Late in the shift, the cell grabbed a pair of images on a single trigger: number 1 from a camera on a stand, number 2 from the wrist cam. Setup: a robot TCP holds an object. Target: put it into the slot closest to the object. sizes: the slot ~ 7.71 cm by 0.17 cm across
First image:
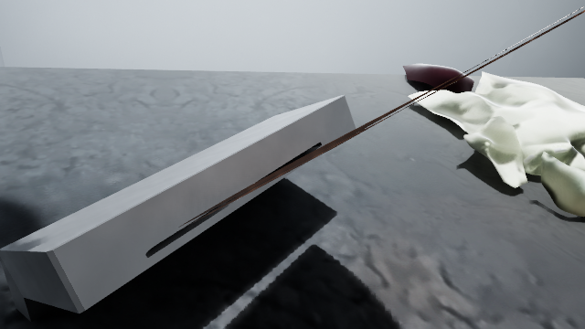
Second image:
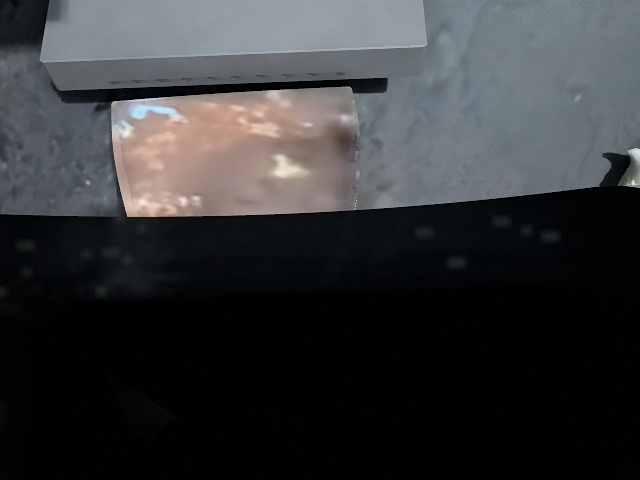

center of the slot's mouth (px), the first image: (252, 187)
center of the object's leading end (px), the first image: (271, 179)
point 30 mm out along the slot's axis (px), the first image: (328, 176)
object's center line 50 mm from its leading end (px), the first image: (414, 101)
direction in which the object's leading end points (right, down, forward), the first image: [-0.67, 0.37, 0.64]
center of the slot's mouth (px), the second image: (225, 78)
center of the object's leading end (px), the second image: (233, 93)
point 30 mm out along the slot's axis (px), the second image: (222, 158)
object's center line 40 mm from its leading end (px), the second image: (238, 186)
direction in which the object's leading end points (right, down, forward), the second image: [-0.11, -0.79, 0.60]
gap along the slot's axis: 0.0064 m
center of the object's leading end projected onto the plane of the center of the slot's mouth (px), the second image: (234, 76)
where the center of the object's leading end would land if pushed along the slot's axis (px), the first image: (257, 182)
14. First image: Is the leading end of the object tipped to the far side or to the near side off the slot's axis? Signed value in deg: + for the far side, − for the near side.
-1
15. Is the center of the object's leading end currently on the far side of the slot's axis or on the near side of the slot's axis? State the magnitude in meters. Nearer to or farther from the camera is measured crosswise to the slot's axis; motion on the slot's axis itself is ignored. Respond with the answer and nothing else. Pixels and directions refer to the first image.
far side, 0.0025 m
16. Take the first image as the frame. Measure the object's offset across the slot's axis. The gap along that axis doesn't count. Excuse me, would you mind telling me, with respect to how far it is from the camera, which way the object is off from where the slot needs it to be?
Too far from the camera
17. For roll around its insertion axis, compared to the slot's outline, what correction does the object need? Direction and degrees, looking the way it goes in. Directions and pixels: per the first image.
Counterclockwise 5°
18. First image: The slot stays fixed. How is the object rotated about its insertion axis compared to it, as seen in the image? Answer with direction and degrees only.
clockwise 5 degrees
